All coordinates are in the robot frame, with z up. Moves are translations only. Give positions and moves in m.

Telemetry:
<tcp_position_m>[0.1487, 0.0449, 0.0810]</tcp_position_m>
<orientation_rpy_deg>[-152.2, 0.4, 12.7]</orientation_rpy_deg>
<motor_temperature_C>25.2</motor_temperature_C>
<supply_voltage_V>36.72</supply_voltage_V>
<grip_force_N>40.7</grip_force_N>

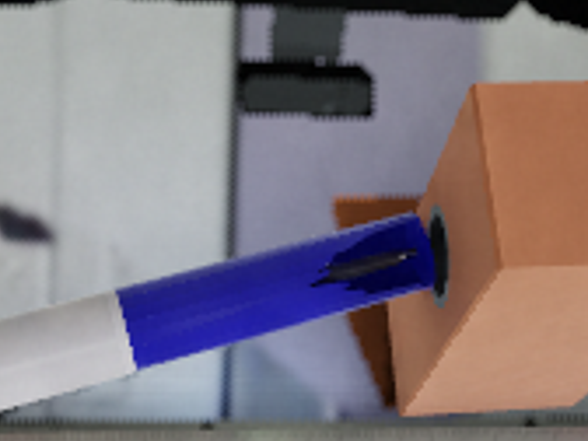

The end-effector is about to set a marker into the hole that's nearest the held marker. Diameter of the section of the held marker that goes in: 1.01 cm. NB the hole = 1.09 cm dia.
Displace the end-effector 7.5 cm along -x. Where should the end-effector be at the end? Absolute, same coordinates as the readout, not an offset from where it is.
[0.0737, 0.0449, 0.0810]
